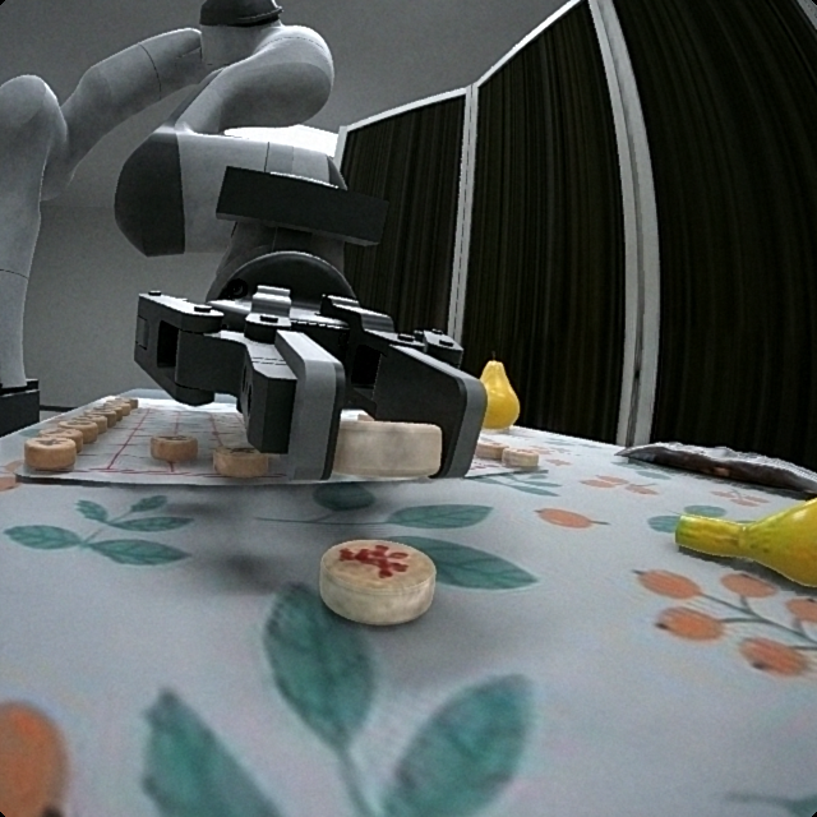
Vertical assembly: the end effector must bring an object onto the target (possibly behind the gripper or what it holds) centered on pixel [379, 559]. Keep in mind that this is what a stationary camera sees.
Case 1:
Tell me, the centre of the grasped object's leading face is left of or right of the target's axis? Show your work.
Bottom at (377, 470), target at (379, 559)
Gap along the axis ≈ 20.0 mm
Pushed straight on, it lands at (369, 561)
Its miss has a component of 9.6 px left
Scale that way ≈ 4.71 px/mm
Offset = 9.6 / 4.71 = 2.0 mm
Final answer: left
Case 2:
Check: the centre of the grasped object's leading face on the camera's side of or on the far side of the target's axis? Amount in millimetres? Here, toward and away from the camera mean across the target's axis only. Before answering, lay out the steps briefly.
Bottom at (377, 470), target at (379, 559)
Gap along the axis ≈ 20.0 mm
Pushed straight on, it lands at (369, 561)
Its miss has a component of 2.1 px towards the camera
Scale that way ≈ 2.0 px/mm
Offset = 2.1 / 2.0 = 1.0 mm
Final answer: camera's side, 1.0 mm
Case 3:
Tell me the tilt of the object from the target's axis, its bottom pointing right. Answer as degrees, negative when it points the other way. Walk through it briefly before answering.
Bottom at (377, 470)
10 mm back along its center line: (379, 420)
If it were straight, that would be at (381, 420)
The difference has a component of 2.5 px left
At about 5.07 px/mm, that's 2.5 / 5.07 = 0.5 mm
Its back end leans asin(0.5 / 10) = 3° that way, so its bottom points right
Final answer: 3
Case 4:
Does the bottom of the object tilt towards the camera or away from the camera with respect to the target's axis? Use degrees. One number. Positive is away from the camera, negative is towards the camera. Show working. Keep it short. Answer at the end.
If it were straight, the object would be seen about 77° from end-on
It's seen about 84° from end-on
Its back end leans 84 - 77 = 7° away from the camera, so its bottom points towards the camera
Final answer: -7
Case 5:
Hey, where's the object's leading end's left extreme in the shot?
(315, 467)
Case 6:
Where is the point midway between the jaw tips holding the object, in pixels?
(383, 421)
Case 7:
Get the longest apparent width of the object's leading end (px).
124 px
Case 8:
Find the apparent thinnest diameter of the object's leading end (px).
13 px
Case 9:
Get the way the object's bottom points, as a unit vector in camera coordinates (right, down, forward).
[-0.05, 1.00, -0.06]
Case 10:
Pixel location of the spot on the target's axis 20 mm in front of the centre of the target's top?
(387, 470)
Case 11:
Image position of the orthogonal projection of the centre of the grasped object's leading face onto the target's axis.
(387, 470)
